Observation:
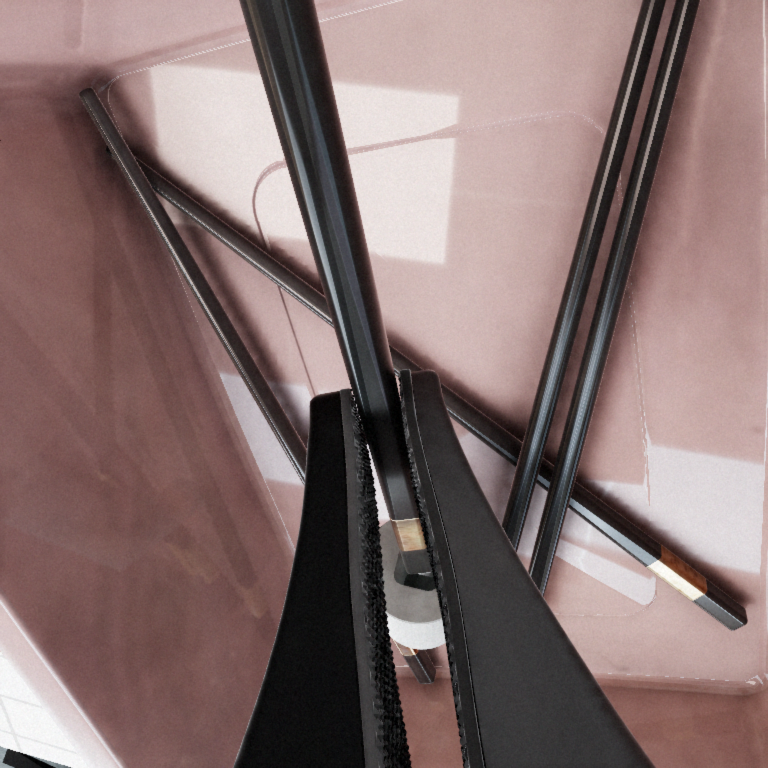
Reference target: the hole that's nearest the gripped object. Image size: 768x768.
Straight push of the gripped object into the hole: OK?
Not yet. Tilt the gripped object's back end 3.5° to the right and 4.3° toward the bottom of the picture, pivoting on its leading end. Roll it 19.2° clockwise, as seen from its back end. Then guide it straight in.
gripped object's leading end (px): (418, 560)
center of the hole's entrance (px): (418, 565)
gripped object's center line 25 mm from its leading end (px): (409, 525)
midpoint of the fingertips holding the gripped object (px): (380, 401)
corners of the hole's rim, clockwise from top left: (402, 538), (445, 549), (435, 593), (391, 582)
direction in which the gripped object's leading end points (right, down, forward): [0.12, 0.52, 0.85]
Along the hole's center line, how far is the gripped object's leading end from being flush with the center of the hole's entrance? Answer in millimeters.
Hard to tell when looking along the axis: roughly 0 to 11 mm. A look from the side would settle it.
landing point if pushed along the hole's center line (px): (419, 563)
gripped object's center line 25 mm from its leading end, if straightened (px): (416, 533)
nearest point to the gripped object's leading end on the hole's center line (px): (418, 562)
